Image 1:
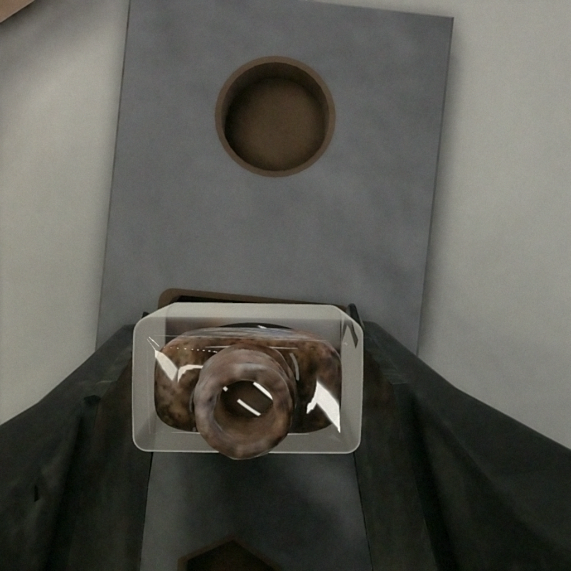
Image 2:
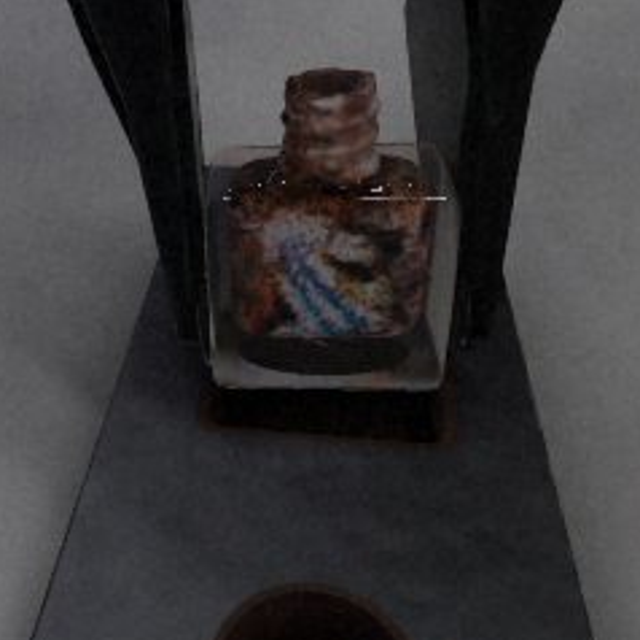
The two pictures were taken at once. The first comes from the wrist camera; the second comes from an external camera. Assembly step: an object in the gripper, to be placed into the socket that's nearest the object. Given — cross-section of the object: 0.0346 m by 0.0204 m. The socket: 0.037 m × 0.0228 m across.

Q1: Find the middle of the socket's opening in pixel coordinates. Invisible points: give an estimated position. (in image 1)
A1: x=251, y=356

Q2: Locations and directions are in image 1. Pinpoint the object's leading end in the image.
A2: x=253, y=353

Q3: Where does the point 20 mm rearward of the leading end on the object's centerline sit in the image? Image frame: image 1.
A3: x=250, y=373

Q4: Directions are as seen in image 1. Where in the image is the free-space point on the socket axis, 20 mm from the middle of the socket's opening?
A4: x=247, y=371

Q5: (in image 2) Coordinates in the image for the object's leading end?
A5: x=322, y=353

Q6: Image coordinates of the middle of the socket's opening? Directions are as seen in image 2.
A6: x=325, y=385

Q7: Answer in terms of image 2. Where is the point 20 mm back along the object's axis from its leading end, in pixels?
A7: x=325, y=246

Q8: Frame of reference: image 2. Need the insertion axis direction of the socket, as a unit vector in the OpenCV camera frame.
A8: [0.08, 0.84, 0.54]

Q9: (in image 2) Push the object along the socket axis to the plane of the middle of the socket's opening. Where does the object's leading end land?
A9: x=321, y=392

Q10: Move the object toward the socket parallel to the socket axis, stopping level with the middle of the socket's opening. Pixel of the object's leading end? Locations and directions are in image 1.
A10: x=254, y=348

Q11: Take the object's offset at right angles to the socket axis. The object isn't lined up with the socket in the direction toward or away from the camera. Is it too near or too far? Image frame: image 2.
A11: Too near

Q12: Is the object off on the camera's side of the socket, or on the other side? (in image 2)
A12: the camera's side

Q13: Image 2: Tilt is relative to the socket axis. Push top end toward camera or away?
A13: toward

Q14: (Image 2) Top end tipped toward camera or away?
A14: away

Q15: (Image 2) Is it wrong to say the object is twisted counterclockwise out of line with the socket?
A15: No

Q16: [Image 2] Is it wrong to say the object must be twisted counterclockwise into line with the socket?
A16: Yes

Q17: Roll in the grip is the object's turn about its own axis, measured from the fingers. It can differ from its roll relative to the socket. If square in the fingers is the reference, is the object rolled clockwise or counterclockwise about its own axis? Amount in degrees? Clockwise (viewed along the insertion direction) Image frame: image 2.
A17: 2° clockwise
